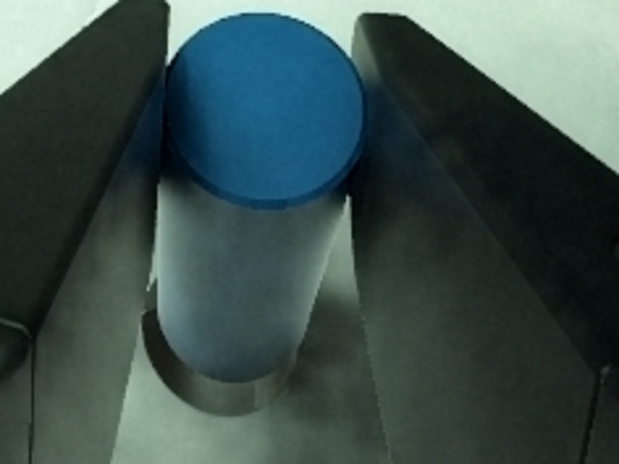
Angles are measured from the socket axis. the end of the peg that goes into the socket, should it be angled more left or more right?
left
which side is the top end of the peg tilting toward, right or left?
left
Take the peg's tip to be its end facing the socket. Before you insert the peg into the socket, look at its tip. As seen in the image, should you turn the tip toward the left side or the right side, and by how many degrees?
The left side, 15.3 degrees
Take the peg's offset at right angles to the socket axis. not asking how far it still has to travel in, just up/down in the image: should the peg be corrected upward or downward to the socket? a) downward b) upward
a
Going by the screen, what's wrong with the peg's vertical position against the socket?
It's high
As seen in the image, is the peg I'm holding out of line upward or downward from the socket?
upward
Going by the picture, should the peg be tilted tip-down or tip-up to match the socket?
tip-down
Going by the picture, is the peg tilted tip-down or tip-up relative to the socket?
tip-up
